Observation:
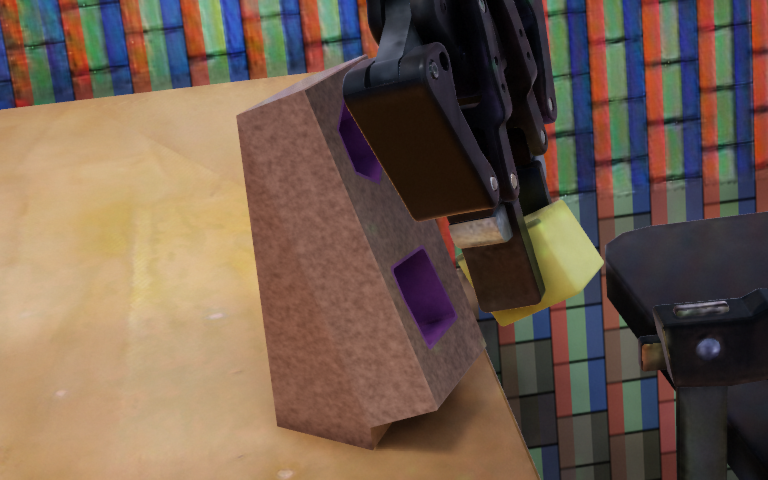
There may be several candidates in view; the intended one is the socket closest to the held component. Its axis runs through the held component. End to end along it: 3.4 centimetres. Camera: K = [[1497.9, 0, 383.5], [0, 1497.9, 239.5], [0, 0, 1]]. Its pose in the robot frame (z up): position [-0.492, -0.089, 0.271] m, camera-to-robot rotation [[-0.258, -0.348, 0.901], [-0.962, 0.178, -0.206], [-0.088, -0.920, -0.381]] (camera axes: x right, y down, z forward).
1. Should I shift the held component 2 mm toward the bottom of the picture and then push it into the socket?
Not yet. That move goes the wrong way. Swing the held component's tail end 7° toward the bottom of the picture and 3° to the far side, pivoting on its leading end. Shift the held component 2 mm toward the top of the picture. Then guide it straight in.

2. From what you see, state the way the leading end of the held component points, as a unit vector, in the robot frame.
[0.50, 0.73, -0.47]

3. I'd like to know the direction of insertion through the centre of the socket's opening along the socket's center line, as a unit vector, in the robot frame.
[0.52, 0.78, -0.35]

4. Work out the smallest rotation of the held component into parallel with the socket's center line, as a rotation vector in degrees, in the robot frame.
[7, -4, 1]

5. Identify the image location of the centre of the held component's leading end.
(489, 279)

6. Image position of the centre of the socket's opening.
(425, 293)

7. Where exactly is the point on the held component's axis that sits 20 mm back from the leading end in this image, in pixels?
(537, 257)

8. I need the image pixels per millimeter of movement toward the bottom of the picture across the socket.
2.8

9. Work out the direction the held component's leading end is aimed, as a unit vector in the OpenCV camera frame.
[-0.79, 0.39, 0.48]

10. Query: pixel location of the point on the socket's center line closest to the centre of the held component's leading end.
(488, 274)

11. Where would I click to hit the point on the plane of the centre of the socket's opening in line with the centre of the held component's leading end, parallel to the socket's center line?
(426, 298)

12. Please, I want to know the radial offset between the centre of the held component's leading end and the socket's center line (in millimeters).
2 mm
